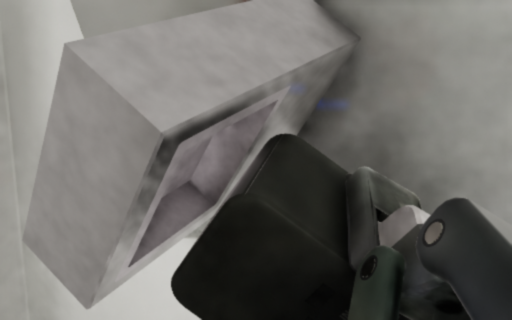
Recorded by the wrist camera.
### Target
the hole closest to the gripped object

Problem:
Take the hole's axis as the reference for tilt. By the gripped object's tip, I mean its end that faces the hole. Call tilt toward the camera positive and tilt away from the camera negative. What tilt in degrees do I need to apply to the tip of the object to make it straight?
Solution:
-12°
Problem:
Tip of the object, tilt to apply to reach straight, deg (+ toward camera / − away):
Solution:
-12°
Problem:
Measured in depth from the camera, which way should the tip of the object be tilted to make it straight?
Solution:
Away from the camera
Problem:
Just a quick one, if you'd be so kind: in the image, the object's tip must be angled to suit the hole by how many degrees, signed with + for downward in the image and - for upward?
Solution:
-7°
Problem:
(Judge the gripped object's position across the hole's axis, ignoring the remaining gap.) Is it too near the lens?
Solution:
No
